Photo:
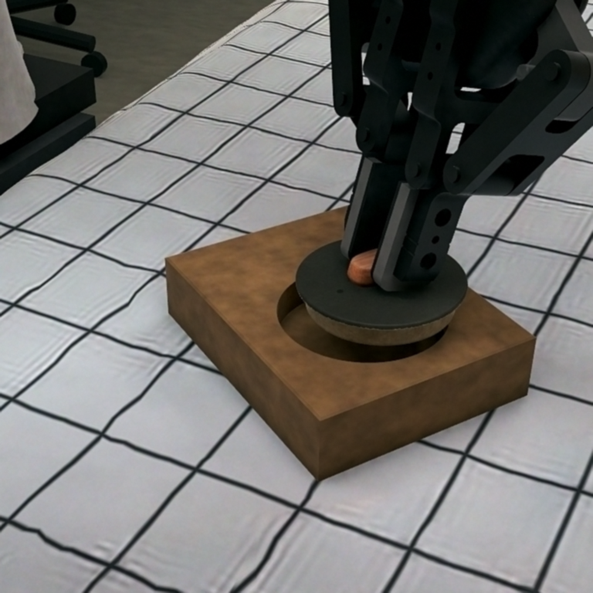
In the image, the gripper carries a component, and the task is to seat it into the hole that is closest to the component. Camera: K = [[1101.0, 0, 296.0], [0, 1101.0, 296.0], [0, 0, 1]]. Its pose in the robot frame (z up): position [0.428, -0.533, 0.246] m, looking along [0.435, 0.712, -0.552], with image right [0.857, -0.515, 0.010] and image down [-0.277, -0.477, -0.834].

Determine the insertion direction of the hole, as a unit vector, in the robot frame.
[0.00, 0.00, -1.00]
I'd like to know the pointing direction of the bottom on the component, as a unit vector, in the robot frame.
[0.00, -0.02, -1.00]
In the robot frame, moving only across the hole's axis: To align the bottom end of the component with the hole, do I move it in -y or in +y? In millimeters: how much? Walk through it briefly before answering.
Move right ≈ -5.9 mm, along [0.81, -0.59, 0.00]
Move away from the camera ≈ -0.2 mm, along [0.59, 0.81, 0.00]
y: -5.9 × -0.59 + -0.2 × 0.81 = 3.3 mm
Answer: 3.3 mm +y
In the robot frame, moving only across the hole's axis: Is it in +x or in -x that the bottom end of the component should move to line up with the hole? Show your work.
Move right ≈ -5.9 mm, along [0.81, -0.59, 0.00]
Move away from the camera ≈ -0.2 mm, along [0.59, 0.81, 0.00]
x: -5.9 × 0.81 + -0.2 × 0.59 = -4.9 mm
Answer: -x
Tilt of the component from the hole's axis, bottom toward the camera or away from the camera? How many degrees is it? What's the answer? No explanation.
1 degree toward
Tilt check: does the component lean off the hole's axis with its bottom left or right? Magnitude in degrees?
1 degree right
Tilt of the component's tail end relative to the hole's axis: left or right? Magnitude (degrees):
1 degree left
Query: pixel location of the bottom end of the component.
x=380, y=304
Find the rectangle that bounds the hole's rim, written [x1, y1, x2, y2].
[276, 265, 449, 362]
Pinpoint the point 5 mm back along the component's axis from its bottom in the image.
x=380, y=292
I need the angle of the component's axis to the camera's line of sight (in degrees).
57
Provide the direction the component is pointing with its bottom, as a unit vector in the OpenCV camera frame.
[0.00, 0.84, 0.54]
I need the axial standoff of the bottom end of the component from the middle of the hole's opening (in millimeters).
3.1
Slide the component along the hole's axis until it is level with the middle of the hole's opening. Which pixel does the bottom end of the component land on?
x=379, y=311
